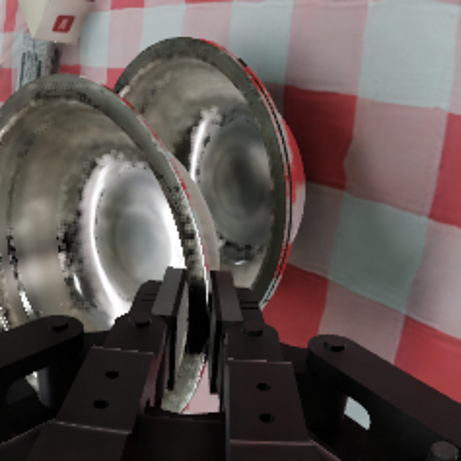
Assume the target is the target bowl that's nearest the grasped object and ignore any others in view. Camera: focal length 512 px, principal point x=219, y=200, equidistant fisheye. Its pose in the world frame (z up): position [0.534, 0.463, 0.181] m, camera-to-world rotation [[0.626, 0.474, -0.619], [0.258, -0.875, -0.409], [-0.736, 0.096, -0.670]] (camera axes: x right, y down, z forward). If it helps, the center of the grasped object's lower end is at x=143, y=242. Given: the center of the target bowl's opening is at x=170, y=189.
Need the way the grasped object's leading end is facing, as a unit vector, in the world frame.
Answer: [-0.19, -0.06, -0.98]

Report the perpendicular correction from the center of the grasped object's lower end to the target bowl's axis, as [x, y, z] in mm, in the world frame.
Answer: [-13.4, 16.2, 0.0]

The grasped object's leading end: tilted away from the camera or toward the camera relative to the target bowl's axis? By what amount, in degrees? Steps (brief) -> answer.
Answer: If it were straight, the grasped object would be seen about 57° from end-on
It's seen about 46° from end-on
Its back end leans 57 - 46 = 11° toward the camera, so its leading end points away from the camera
Answer: away, 11°

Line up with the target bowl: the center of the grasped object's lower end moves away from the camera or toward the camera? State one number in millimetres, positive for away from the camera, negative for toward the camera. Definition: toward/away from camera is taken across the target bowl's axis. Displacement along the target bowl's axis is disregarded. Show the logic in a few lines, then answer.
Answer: Leading end at x=143, y=242, target bowl at x=170, y=189
Gap along the axis ≈ 19.0 mm
Pushed straight in, it lands at x=179, y=236
Its miss has a component of 2.6 px toward the camera
Scale that way ≈ 1.38 px/mm
Offset = 2.6 / 1.38 = 1.9 mm
Answer: 1.9

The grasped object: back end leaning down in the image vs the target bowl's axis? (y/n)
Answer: yes

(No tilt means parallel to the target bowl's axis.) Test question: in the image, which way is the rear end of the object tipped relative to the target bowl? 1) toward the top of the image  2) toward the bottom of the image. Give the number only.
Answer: 2

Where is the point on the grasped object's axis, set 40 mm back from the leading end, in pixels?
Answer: x=66, y=264

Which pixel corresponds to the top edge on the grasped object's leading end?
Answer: x=127, y=156

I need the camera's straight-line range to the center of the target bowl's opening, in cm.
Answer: 22.4 cm

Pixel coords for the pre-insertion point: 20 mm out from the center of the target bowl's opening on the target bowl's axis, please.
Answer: x=131, y=193
